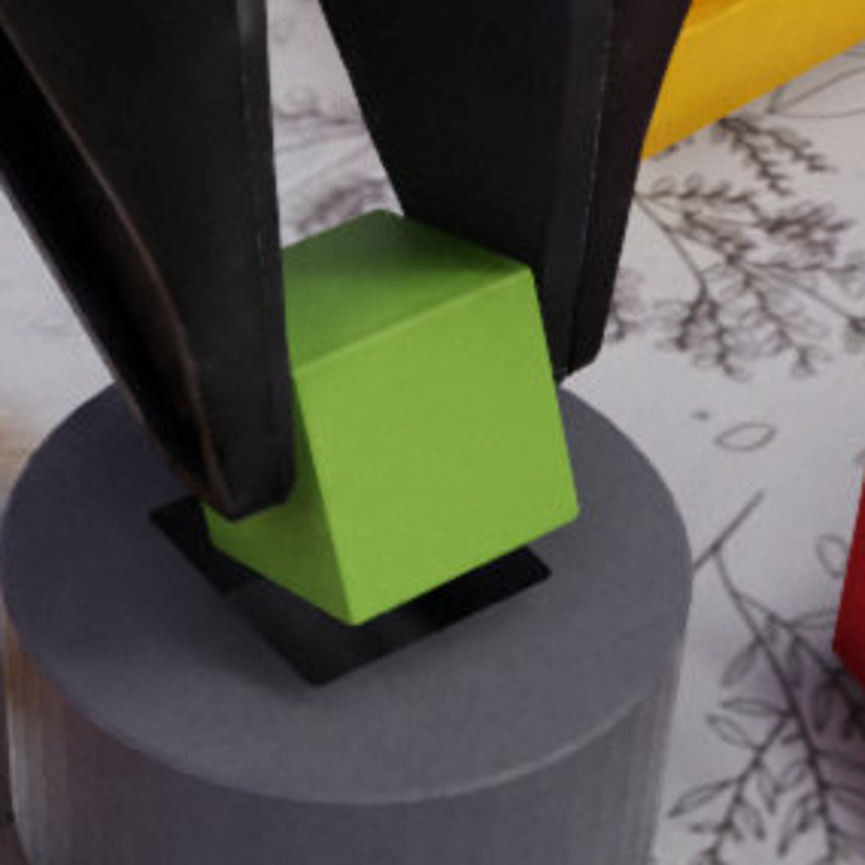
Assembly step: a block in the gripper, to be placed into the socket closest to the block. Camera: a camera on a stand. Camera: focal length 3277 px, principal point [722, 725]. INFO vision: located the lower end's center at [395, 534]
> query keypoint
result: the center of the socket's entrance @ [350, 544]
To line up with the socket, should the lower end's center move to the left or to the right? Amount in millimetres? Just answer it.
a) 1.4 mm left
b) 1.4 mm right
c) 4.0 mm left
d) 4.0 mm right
c

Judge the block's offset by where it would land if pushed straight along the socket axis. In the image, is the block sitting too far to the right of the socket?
Yes

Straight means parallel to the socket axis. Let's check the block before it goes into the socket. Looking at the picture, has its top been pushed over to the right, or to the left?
Left

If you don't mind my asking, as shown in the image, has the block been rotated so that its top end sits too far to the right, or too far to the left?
Its top end sits 14° too far to the left.

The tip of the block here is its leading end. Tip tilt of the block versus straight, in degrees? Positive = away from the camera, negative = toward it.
-16°

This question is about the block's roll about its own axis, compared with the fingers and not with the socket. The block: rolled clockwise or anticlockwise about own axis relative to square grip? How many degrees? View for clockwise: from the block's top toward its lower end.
Clockwise, 1 degree

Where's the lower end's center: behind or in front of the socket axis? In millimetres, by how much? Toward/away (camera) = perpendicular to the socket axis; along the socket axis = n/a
In front, 4.6 mm

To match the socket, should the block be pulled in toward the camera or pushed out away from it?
Pushed out

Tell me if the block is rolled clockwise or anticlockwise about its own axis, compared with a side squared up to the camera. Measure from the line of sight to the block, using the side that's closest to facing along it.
Anticlockwise

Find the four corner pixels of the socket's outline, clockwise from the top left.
[143, 514], [384, 411], [556, 574], [313, 690]

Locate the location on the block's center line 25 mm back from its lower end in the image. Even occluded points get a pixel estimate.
[337, 282]

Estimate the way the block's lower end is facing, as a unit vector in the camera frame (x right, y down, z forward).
[0.15, 0.85, 0.51]

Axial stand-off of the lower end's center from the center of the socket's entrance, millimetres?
5.8 mm

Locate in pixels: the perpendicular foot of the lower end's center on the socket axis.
[352, 498]

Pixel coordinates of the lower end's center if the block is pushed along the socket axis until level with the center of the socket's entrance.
[392, 580]
